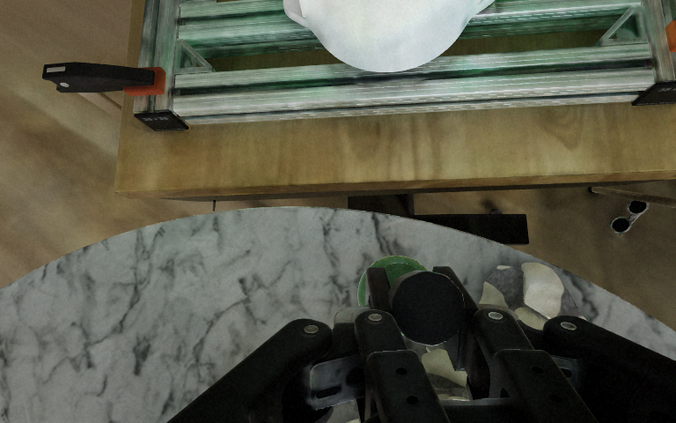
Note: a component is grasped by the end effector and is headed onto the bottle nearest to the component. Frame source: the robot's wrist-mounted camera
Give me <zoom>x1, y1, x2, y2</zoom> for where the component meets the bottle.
<zoom>320, 210, 470, 360</zoom>
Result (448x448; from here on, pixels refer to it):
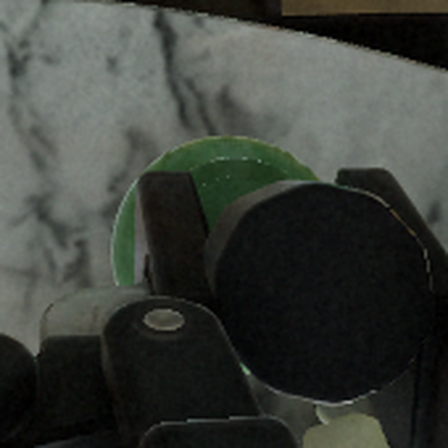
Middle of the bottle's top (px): [239, 248]
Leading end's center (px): [296, 280]
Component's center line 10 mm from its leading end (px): [314, 289]
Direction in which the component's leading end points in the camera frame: [0.01, 0.11, 0.99]
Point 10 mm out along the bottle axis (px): [241, 247]
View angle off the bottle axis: 1°
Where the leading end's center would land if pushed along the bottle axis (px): [280, 277]
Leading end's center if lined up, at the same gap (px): [245, 245]
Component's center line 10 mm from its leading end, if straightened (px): [303, 281]

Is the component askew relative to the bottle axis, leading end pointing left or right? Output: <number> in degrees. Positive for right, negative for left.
-7

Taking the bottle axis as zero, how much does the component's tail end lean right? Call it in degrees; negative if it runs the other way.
7

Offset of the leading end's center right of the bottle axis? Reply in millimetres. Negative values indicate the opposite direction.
5.6

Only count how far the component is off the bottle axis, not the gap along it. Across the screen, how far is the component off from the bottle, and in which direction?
5.6 mm to the right

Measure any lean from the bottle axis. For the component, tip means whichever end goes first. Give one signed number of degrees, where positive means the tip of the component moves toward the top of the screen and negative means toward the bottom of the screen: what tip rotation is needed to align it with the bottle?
-5

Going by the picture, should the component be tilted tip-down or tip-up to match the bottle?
tip-down

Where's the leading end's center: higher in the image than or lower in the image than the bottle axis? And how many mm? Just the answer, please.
Lower, 3.9 mm

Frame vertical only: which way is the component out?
Toward the bottom
